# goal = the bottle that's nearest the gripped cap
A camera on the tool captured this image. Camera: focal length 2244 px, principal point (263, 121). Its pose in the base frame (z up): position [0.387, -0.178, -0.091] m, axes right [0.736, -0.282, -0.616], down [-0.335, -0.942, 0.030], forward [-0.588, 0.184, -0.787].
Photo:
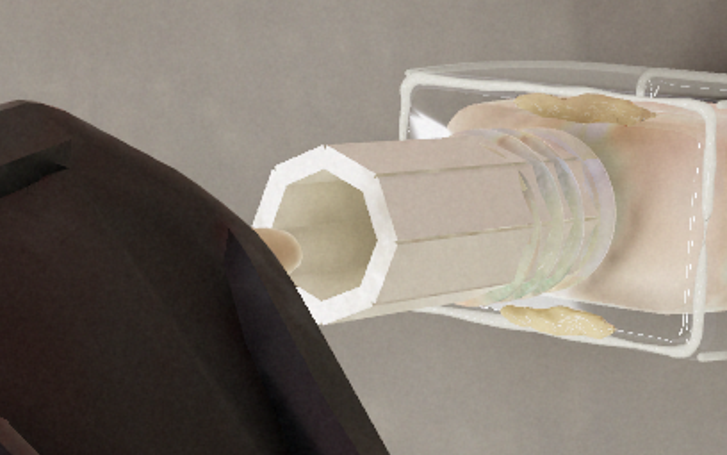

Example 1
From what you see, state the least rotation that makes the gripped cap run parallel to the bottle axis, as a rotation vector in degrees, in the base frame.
[-12, -17, 0]

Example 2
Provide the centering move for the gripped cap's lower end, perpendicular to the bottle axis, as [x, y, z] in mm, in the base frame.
[-0.4, 0.3, 0.0]

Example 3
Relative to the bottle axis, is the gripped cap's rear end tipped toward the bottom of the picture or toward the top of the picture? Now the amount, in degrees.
8° down

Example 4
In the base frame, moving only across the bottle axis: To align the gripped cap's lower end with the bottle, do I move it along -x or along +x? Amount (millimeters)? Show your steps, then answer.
Move toward the bottom of the picture ≈ -0.2 mm, along [-0.21, -0.98, 0.00]
Move to the far side ≈ 0.5 mm, along [-0.98, 0.21, 0.00]
x: -0.2 × -0.21 + 0.5 × -0.98 = -0.4 mm
So: 0.4 mm -x

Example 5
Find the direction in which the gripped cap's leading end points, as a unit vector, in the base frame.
[-0.28, 0.21, -0.94]

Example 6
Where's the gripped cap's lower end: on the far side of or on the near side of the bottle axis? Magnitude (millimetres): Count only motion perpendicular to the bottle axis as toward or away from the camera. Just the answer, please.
0.5 mm to the near side

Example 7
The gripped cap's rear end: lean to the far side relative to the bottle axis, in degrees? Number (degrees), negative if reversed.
-19

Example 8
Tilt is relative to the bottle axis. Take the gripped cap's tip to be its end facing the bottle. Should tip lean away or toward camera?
toward
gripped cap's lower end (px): (278, 244)
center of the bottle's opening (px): (323, 235)
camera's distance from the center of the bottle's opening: 14.0 cm
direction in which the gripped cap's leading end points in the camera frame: [0.31, -0.13, 0.94]
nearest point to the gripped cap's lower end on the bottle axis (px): (271, 241)
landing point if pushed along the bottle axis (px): (330, 238)
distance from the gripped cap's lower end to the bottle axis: 0.6 mm
